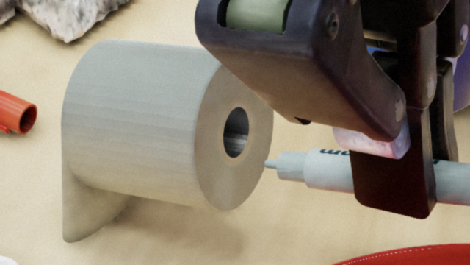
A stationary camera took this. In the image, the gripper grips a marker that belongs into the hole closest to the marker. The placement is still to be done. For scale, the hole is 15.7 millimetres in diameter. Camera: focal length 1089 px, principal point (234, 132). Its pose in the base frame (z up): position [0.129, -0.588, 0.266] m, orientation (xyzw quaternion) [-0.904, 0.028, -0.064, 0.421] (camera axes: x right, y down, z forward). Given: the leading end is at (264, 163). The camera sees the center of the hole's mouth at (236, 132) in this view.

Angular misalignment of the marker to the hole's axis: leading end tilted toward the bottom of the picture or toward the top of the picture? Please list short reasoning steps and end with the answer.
Leading end at (264, 163)
50 mm back along its center line: (420, 179)
If it were straight, that would be at (423, 188)
The difference has a component of 8.8 px toward the top of the picture
At about 3.65 px/mm, that's 8.8 / 3.65 = 2.4 mm
Its back end leans asin(2.4 / 50) = 3° that way, so its leading end points toward the bottom of the picture
Answer: Down
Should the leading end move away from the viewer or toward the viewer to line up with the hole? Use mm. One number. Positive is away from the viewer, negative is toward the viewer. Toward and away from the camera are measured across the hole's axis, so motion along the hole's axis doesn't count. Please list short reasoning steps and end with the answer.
Leading end at (264, 163), hole at (236, 132)
Gap along the axis ≈ 13.2 mm
Pushed straight in, it lands at (226, 157)
Its miss has a component of 5.9 px toward the viewer
Scale that way ≈ 1.6 px/mm
Offset = 5.9 / 1.6 = 3.7 mm
Answer: 3.7
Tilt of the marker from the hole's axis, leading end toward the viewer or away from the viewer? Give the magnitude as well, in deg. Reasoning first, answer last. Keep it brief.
Leading end at (264, 163)
50 mm back along its center line: (420, 179)
If it were straight, that would be at (423, 188)
The difference has a component of 3.8 px toward the viewer
At about 1.21 px/mm, that's 3.8 / 1.21 = 3.1 mm
Its back end leans asin(3.1 / 50) = 4° that way, so its leading end points away from the viewer
Answer: Away, 4 deg
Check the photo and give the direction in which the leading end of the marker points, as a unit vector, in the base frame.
[-0.75, 0.54, -0.37]
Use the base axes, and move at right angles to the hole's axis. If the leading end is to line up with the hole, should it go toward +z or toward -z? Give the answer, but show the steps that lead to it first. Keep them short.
Move toward the bottom of the picture ≈ -8.0 mm, along [-0.15, -0.63, -0.76]
Move away from the viewer ≈ 3.7 mm, along [0.60, 0.56, -0.58]
z: -8.0 × -0.76 + 3.7 × -0.58 = 3.9 mm
Answer: +z
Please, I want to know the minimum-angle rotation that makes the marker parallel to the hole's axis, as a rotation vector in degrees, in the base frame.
[2, 4, 1]
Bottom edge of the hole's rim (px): (232, 157)
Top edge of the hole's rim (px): (240, 107)
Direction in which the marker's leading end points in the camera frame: [-0.84, -0.07, 0.54]
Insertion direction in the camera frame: [-0.86, -0.13, 0.49]
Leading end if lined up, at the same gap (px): (274, 137)
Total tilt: 5 deg
